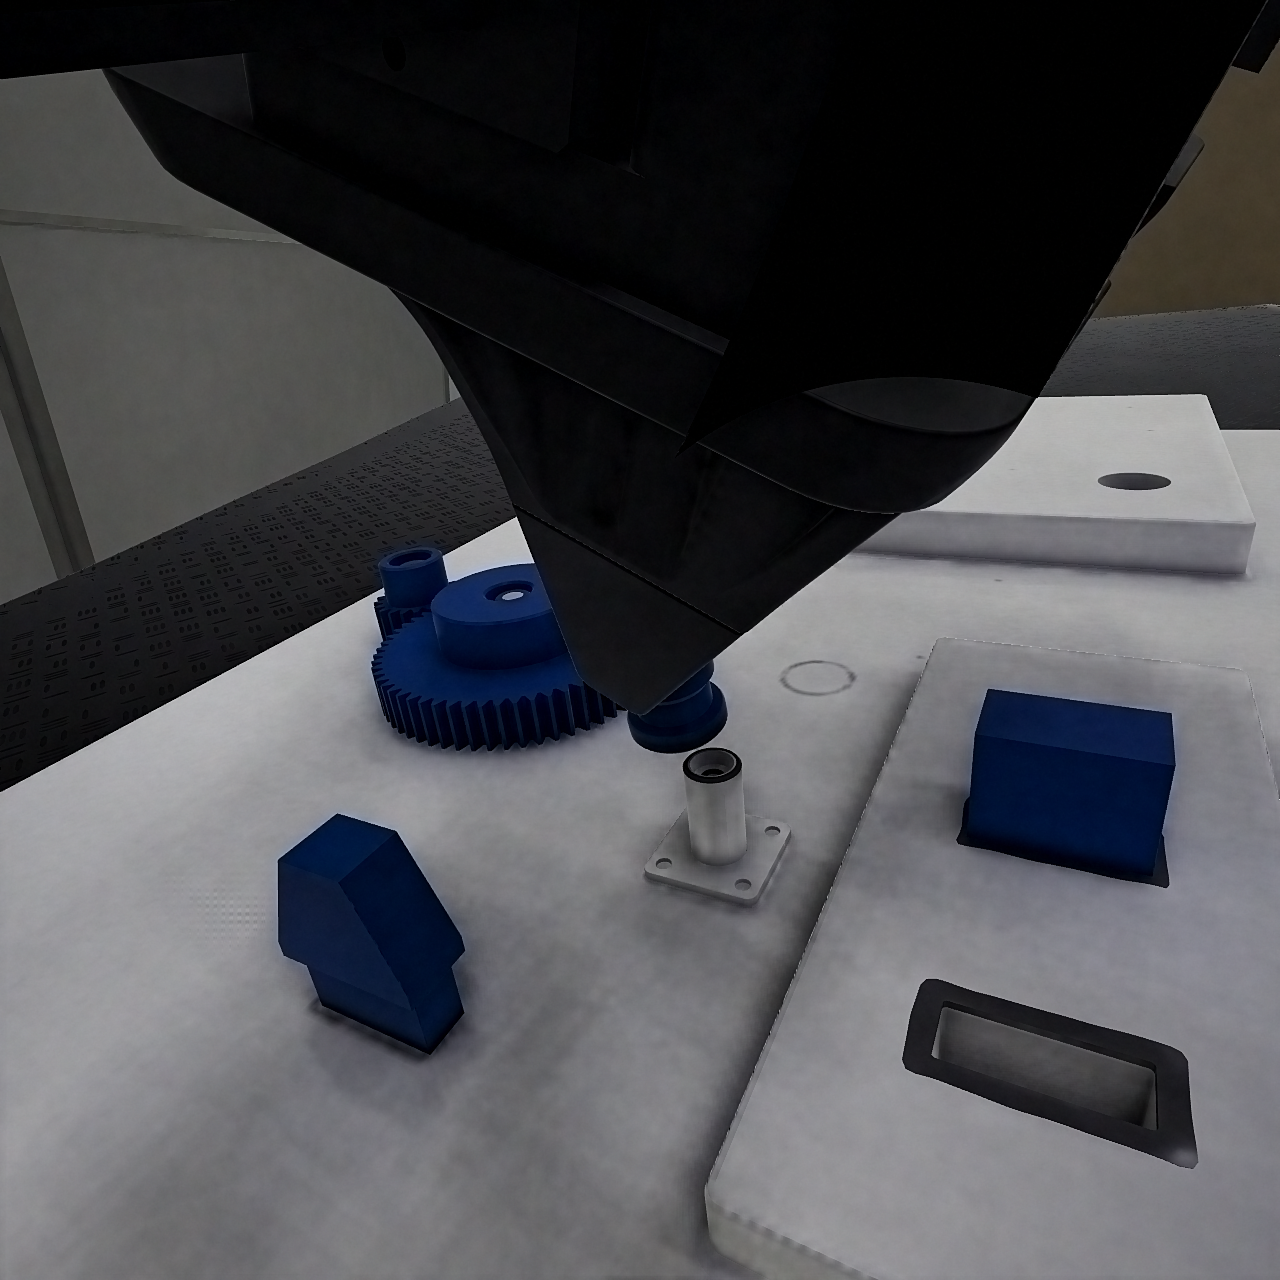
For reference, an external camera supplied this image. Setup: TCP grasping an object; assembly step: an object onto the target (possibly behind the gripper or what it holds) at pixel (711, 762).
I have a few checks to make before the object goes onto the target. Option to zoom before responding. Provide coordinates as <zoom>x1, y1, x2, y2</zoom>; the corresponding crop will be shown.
<zoom>590, 610, 790, 810</zoom>
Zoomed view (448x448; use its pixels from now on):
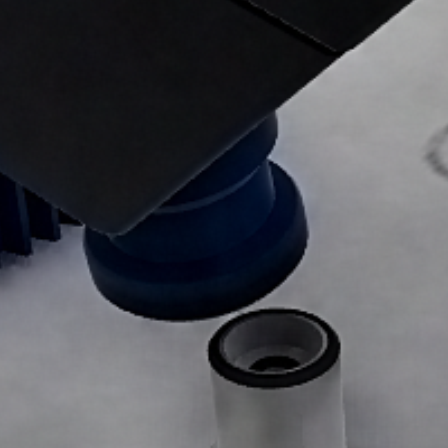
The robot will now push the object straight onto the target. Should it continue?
Not yet. Tilt the object's top 6° right and 7° to the far side, pivoting on its leading end. Shift the object 4.2 mm right and 7.3 mm to the near side. Then guide it straight on.
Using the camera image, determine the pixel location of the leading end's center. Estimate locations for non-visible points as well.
(199, 251)
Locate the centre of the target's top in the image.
(273, 342)
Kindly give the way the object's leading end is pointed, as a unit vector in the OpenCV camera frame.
[0.21, 0.82, 0.53]
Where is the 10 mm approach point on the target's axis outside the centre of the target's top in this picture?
(261, 205)
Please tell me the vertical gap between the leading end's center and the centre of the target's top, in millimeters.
2.7 mm
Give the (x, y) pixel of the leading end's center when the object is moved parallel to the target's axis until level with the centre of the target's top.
(203, 285)
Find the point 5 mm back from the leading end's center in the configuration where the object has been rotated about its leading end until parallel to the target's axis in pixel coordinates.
(193, 186)
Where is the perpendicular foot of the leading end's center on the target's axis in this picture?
(270, 306)
